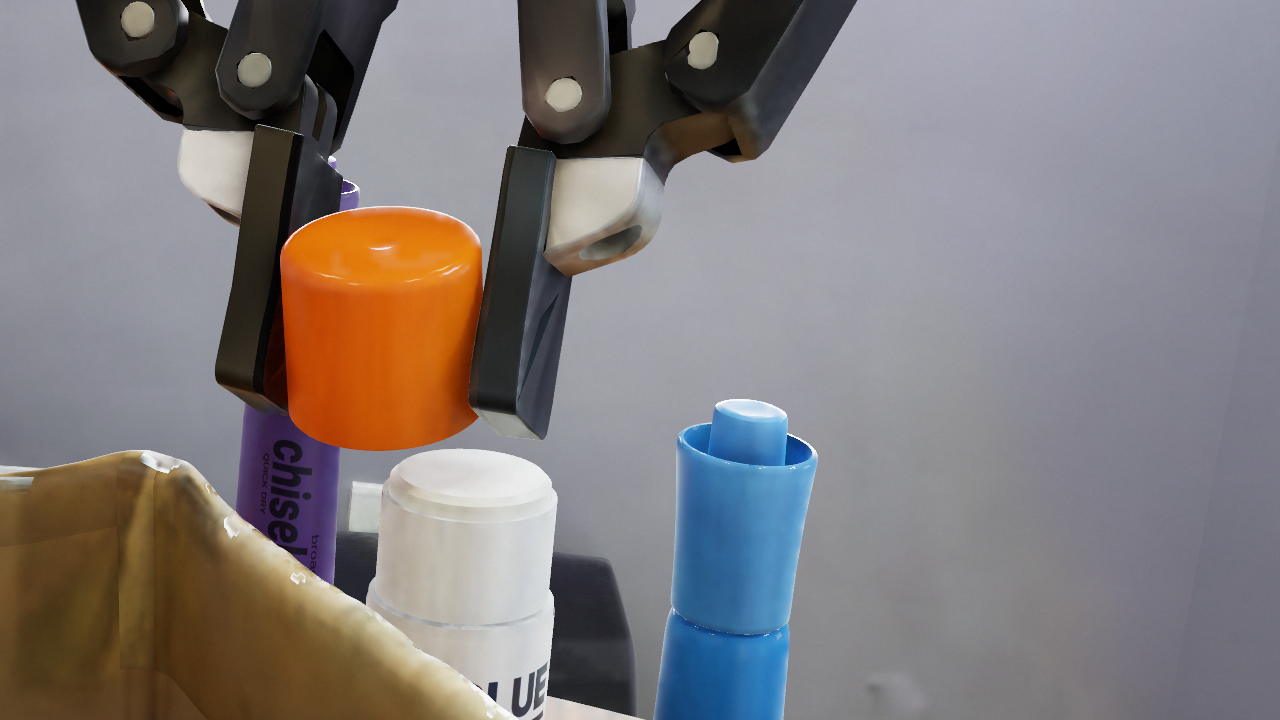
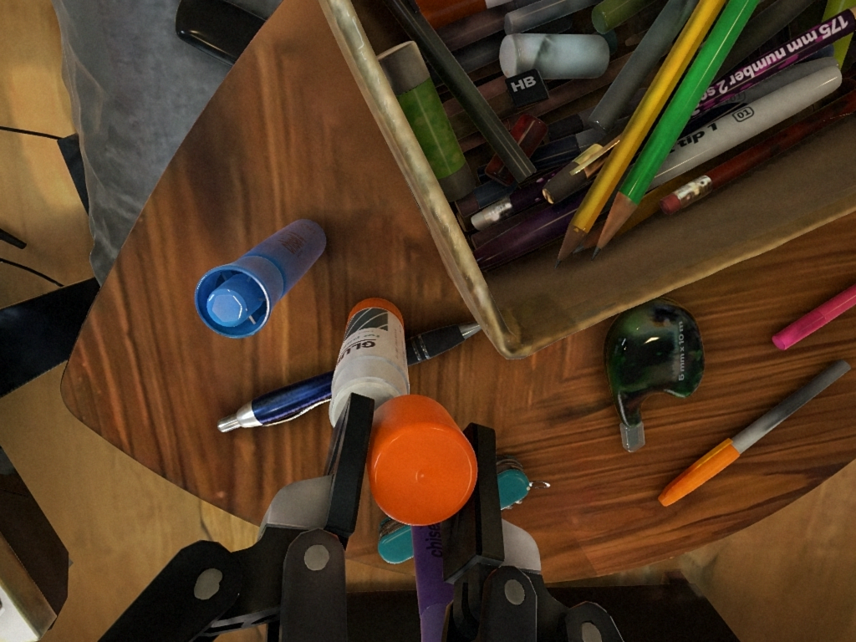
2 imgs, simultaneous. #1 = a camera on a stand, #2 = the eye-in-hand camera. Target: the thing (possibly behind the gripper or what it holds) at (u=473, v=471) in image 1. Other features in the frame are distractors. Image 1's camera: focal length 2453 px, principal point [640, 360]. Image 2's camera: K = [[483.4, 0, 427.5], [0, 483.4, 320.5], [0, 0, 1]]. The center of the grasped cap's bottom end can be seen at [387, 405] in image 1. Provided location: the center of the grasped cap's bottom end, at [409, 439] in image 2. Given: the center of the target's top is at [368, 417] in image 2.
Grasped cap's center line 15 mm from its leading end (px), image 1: [381, 308]
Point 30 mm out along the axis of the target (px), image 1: [488, 265]
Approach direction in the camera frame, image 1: [-0.09, 0.95, 0.29]
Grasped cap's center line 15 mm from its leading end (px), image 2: [419, 460]
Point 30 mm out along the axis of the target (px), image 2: [364, 476]
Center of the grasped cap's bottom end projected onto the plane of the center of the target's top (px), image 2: [408, 425]
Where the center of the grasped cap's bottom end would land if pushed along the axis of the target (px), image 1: [384, 460]
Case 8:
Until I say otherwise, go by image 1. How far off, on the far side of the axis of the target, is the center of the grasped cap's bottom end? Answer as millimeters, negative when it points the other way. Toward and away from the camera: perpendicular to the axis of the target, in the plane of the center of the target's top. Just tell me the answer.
2
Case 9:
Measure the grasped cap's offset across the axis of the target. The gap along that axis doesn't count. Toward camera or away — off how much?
2 mm away from the camera.
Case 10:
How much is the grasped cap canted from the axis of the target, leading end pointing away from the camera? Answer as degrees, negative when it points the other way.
10
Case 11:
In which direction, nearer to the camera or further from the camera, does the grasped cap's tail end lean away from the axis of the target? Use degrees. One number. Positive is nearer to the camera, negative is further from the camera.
10
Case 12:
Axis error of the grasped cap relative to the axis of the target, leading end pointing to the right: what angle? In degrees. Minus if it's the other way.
6
